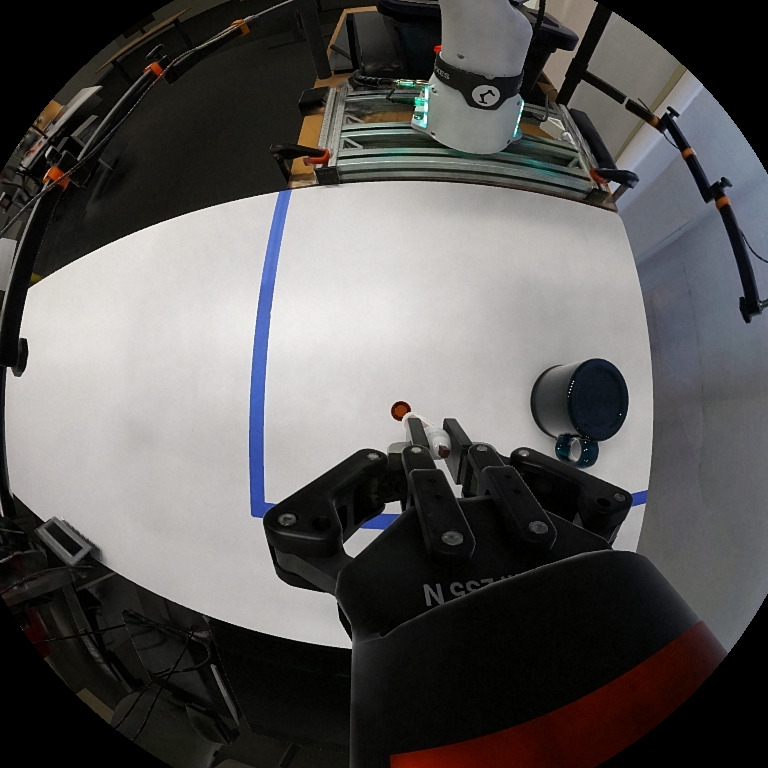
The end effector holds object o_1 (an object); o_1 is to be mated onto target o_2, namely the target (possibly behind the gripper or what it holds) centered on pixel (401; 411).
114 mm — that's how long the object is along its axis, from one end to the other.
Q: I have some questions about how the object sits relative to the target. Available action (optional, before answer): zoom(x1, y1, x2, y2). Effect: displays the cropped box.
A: zoom(350, 360, 450, 460)
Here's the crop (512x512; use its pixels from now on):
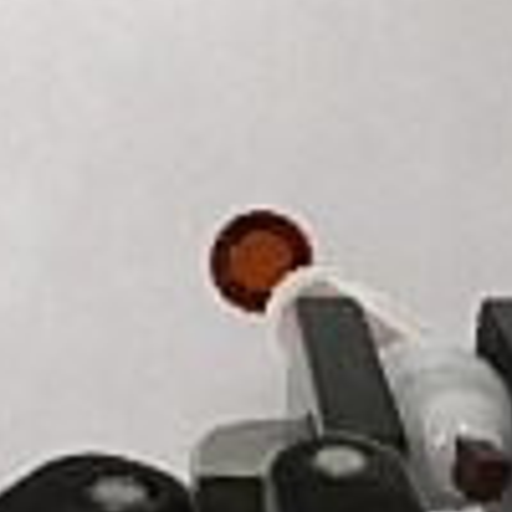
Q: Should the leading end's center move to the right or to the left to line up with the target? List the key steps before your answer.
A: Leading end at (319, 320), target at (261, 262)
Gap along the axis ≈ 15.0 mm
Pushed straight on, it lands at (315, 315)
Its miss has a component of 54.6 px to the right
Scale that way ≈ 5.92 px/mm
Offset = 54.6 / 5.92 = 9.2 mm
Answer: left
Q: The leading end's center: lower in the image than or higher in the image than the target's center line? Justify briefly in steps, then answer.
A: Leading end at (319, 320), target at (261, 262)
Gap along the axis ≈ 15.0 mm
Pushed straight on, it lands at (315, 315)
Its miss has a component of 53.5 px toward the bottom of the picture
Scale that way ≈ 5.91 px/mm
Offset = 53.5 / 5.91 = 9.1 mm
Answer: lower
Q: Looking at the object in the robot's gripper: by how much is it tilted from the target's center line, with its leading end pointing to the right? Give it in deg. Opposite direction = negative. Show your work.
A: Leading end at (319, 320)
50 mm back along its center line: (371, 369)
If it were straight, that would be at (332, 339)
The difference has a component of 39.3 px to the right
At about 7.84 px/mm, that's 39.3 / 7.84 = 5.0 mm
Its rear end leans asin(5.0 / 50) = 6° that way, so its leading end points to the left
Answer: -6
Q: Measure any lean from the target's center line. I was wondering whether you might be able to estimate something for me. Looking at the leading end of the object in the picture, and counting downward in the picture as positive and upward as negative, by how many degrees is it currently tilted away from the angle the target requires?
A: -5°
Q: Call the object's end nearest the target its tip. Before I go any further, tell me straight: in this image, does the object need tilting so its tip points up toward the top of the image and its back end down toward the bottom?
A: No
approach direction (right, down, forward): [0.06, 0.08, 1.00]
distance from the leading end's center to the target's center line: 12.9 mm
